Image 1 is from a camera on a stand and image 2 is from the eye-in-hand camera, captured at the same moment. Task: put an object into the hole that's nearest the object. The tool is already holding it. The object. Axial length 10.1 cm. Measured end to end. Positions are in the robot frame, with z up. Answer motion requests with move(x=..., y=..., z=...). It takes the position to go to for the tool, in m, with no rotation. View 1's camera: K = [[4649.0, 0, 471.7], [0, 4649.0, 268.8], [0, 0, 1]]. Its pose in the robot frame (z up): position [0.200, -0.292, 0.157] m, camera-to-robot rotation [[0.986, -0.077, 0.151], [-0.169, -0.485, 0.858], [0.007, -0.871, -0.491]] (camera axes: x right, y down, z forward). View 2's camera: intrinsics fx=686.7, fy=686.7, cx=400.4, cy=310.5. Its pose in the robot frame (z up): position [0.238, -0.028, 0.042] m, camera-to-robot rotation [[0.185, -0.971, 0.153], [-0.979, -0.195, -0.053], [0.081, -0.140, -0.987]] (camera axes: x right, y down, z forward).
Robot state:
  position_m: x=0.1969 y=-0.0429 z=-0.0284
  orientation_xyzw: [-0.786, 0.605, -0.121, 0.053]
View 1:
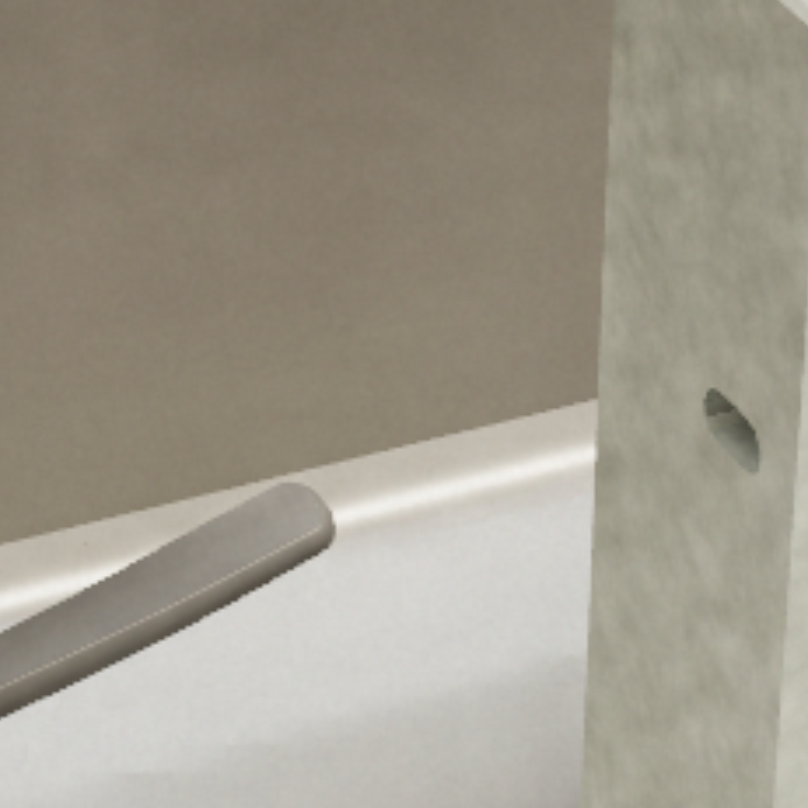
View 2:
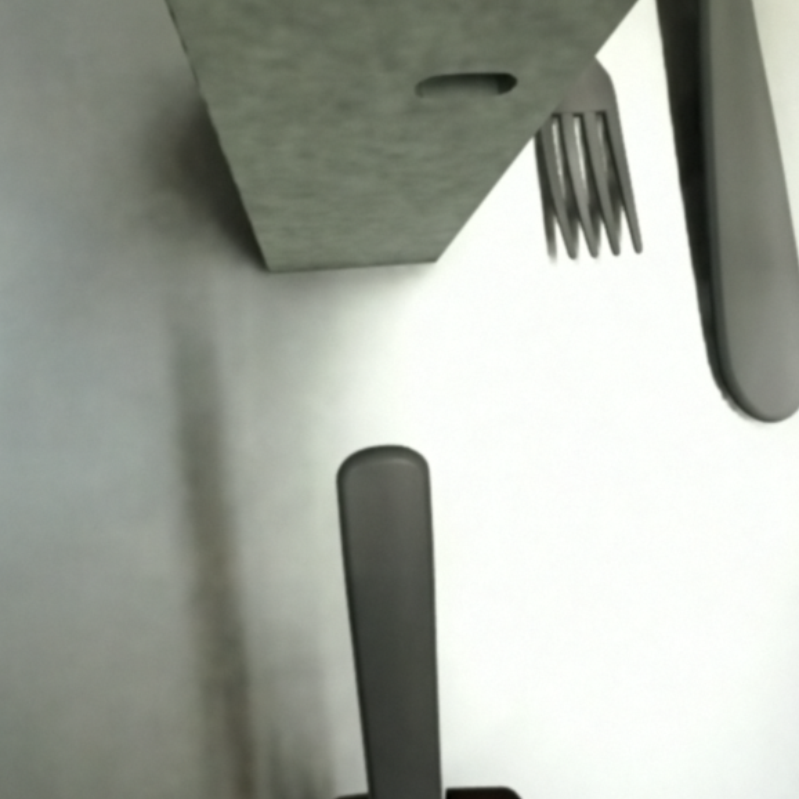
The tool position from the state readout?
x=0.1969 y=-0.0429 z=-0.0284
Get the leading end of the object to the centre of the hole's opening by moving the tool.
move(x=0.2244, y=-0.0439, z=-0.0247)
